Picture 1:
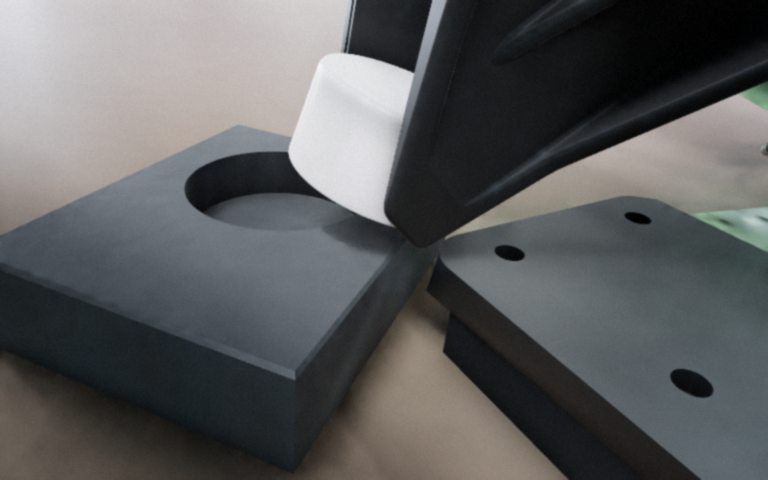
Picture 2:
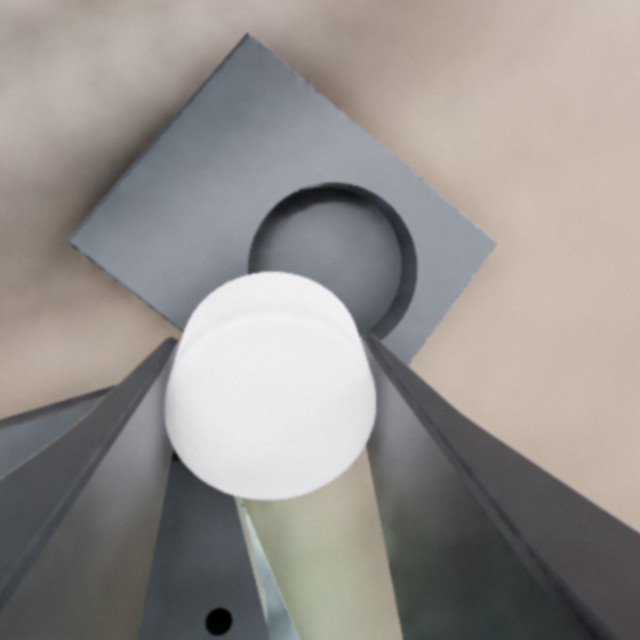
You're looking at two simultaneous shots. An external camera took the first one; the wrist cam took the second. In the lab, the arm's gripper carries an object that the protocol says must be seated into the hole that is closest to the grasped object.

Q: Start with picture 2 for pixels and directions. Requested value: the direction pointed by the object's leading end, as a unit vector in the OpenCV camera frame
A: [-0.06, -0.22, 0.97]
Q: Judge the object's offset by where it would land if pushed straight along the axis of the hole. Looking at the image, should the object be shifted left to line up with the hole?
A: No
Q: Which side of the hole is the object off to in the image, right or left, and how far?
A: Left, 15.8 mm
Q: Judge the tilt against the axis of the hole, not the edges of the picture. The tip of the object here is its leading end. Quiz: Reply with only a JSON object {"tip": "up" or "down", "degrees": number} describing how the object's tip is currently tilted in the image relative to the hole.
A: {"tip": "up", "degrees": 16}
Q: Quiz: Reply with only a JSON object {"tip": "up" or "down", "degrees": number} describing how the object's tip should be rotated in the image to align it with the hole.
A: {"tip": "down", "degrees": 16}
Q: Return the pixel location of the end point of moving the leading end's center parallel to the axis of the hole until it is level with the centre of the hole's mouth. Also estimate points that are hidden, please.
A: (269, 346)
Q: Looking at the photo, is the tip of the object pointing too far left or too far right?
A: It's pointing too far right.
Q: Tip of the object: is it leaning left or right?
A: Right.
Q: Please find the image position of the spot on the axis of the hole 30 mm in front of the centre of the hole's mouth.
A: (367, 281)
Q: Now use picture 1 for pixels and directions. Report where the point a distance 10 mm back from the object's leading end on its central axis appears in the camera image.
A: (396, 138)
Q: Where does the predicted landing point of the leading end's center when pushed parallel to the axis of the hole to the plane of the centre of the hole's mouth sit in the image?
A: (375, 213)
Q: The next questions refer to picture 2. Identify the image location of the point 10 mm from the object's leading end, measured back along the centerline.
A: (271, 382)
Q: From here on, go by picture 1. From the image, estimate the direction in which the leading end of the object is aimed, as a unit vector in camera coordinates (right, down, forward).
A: [-0.37, 0.82, 0.45]
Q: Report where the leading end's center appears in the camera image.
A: (378, 180)
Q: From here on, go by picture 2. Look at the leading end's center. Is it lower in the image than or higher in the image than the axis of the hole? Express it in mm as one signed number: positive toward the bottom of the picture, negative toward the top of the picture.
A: 18.2
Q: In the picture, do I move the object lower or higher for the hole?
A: Move it higher in the picture.
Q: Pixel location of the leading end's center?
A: (271, 355)
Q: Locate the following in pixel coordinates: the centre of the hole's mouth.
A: (334, 268)
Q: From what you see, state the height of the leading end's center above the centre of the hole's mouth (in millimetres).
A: 7.8
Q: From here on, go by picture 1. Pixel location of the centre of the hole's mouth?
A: (280, 185)
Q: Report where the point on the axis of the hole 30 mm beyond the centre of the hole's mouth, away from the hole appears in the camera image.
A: (280, 52)
